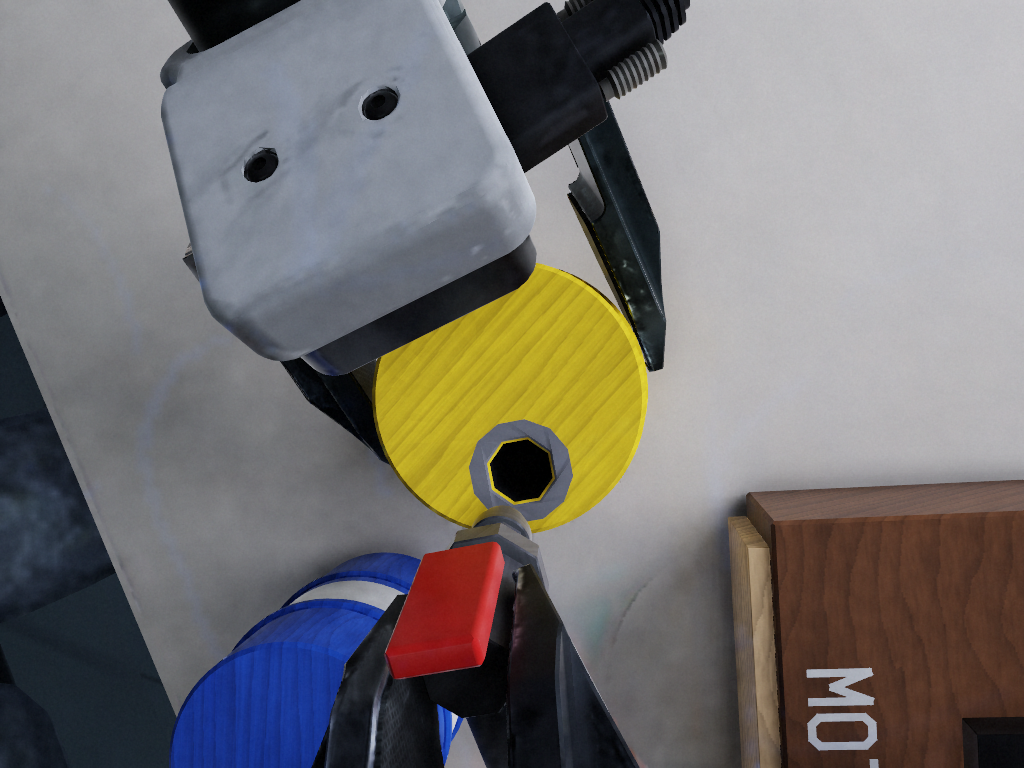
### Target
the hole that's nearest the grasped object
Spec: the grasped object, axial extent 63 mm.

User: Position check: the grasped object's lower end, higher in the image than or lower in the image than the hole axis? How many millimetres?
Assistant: 8.7 mm lower

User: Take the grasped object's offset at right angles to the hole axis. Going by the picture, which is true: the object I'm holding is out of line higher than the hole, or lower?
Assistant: lower

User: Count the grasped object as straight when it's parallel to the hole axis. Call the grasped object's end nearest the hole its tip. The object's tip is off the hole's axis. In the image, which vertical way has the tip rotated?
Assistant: Up

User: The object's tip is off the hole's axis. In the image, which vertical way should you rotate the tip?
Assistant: Down
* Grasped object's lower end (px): (503, 526)
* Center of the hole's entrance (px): (520, 471)
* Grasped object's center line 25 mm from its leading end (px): (488, 590)
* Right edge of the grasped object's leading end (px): (529, 527)
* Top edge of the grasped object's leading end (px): (502, 502)
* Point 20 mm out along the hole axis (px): (510, 486)
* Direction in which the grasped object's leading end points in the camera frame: [0.09, -0.29, 0.95]
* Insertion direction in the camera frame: [0.11, -0.05, 0.99]

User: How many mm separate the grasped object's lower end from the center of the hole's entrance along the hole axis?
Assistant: Unclear when looking along the axis: about 8 to 28 mm. A side view would settle it.
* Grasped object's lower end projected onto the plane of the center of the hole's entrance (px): (512, 510)
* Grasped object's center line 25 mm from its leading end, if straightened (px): (485, 556)
